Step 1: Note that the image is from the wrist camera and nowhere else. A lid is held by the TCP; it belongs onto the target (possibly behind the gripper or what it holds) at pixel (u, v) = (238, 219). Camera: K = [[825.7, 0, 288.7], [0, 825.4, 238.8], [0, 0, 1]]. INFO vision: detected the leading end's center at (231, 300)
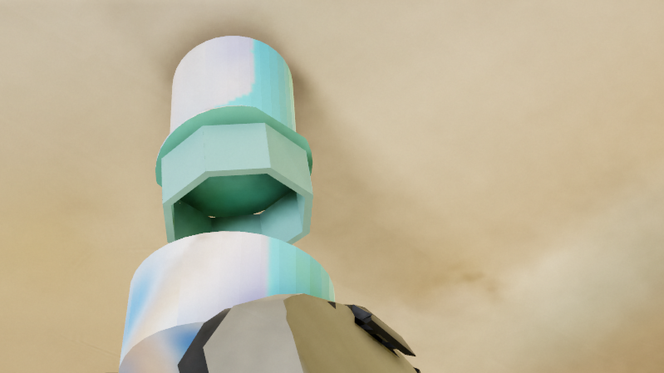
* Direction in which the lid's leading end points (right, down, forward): [-0.01, -0.81, 0.59]
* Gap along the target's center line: 27 mm
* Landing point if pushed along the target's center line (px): (221, 161)
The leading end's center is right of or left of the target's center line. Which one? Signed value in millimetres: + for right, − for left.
-2
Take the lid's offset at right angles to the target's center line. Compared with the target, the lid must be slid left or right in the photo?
Right
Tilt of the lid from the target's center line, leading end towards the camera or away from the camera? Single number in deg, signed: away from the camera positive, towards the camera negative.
-2
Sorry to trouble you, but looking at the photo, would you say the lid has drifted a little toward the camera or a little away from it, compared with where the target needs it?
toward
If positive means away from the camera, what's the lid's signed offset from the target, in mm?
-15 mm
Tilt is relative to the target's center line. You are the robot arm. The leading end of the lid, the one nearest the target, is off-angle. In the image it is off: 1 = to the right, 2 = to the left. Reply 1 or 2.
1
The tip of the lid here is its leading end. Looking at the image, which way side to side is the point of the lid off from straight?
Right
